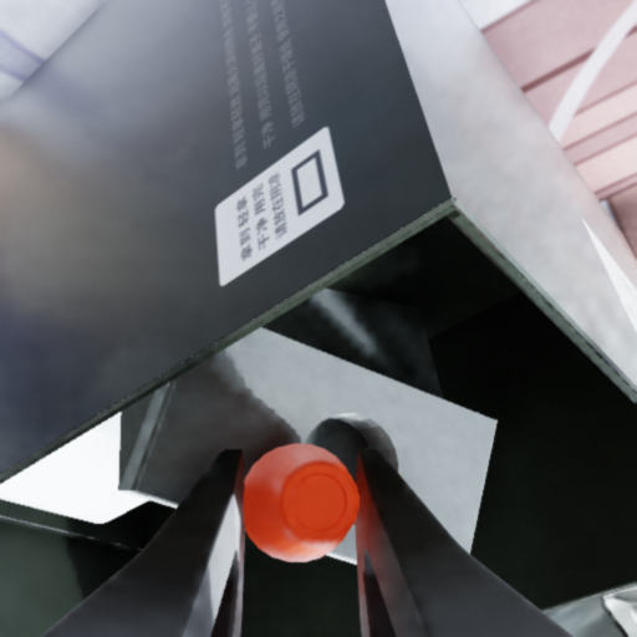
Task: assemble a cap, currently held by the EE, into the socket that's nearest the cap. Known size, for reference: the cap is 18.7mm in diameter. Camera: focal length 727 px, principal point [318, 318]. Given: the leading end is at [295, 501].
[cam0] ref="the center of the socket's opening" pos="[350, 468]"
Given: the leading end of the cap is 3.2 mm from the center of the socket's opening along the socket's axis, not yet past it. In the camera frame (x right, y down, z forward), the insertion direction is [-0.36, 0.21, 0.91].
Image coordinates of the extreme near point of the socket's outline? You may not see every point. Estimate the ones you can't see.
[297, 468]
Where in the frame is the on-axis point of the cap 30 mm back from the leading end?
[313, 501]
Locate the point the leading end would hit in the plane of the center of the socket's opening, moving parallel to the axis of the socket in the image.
[289, 501]
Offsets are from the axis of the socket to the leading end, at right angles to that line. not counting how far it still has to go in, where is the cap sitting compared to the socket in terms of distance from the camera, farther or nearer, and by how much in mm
nearer, 11.3 mm
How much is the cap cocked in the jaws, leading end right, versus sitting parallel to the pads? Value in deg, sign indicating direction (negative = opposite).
-4
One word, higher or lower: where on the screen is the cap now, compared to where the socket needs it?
lower
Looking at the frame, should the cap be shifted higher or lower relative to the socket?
Higher
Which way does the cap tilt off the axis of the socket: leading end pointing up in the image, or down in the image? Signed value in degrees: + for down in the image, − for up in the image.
+1
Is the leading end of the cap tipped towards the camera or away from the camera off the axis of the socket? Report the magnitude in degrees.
Away, 15°
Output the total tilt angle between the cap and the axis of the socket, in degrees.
15°
